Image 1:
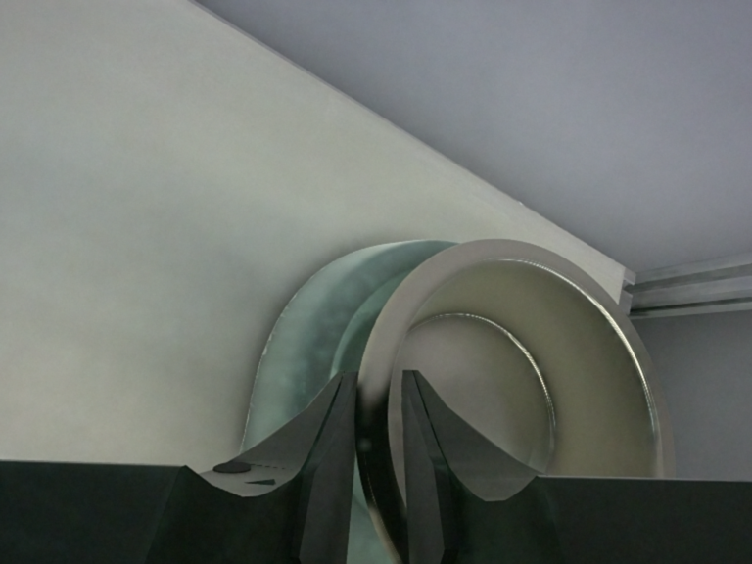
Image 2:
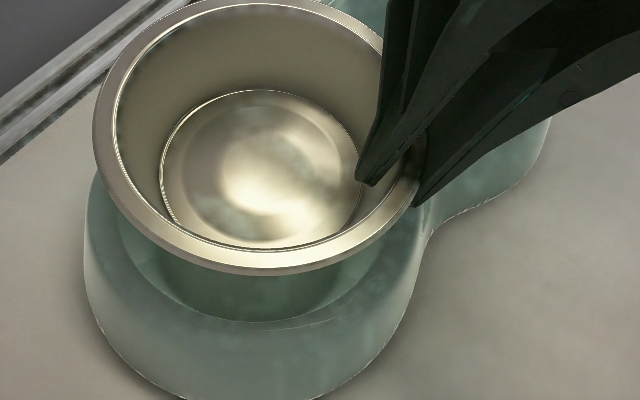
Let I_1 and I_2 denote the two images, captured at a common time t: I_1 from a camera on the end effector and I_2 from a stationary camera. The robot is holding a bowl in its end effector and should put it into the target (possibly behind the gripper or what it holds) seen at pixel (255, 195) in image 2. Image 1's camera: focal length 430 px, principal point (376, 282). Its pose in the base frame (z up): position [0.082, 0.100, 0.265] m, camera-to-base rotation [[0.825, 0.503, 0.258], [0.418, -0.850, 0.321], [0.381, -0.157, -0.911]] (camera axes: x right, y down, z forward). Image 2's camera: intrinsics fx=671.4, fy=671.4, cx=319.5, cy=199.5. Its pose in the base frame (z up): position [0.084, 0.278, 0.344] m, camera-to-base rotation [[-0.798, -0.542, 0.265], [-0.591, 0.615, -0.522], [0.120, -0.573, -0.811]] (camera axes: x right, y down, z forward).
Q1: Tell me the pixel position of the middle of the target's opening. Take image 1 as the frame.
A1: (459, 396)
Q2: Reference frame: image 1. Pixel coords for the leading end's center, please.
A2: (467, 419)
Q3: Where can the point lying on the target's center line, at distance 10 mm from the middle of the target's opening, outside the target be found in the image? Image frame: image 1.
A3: (472, 398)
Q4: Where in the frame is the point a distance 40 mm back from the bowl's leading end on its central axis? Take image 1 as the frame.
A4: (532, 418)
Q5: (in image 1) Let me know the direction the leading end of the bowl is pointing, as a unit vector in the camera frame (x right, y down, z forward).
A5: [-0.38, 0.28, 0.88]
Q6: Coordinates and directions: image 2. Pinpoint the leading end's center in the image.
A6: (263, 170)
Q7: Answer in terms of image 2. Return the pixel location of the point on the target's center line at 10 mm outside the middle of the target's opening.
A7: (256, 182)
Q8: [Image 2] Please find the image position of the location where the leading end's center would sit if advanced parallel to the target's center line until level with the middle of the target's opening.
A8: (262, 181)
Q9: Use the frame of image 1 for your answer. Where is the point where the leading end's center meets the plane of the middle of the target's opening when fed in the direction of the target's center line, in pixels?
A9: (457, 416)
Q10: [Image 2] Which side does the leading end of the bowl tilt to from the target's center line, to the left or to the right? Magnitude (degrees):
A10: right, 1 deg
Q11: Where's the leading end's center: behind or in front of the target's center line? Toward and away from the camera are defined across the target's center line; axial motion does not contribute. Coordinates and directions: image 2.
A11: behind
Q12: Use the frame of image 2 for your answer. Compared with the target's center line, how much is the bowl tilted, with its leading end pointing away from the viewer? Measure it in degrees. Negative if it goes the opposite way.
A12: 7
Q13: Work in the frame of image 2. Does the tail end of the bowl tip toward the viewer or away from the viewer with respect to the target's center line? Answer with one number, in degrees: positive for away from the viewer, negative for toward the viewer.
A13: -7
